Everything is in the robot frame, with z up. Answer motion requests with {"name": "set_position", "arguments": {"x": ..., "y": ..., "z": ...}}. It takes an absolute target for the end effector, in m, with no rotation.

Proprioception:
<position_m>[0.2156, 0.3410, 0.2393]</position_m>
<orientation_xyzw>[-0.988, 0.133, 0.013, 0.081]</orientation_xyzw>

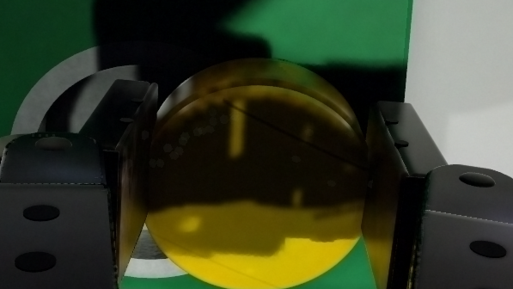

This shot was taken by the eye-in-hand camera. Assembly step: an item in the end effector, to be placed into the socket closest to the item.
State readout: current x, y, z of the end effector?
[0.2156, 0.3410, 0.2393]
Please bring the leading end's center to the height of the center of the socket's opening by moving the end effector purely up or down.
{"name": "set_position", "arguments": {"x": 0.2156, "y": 0.3410, "z": 0.2387}}
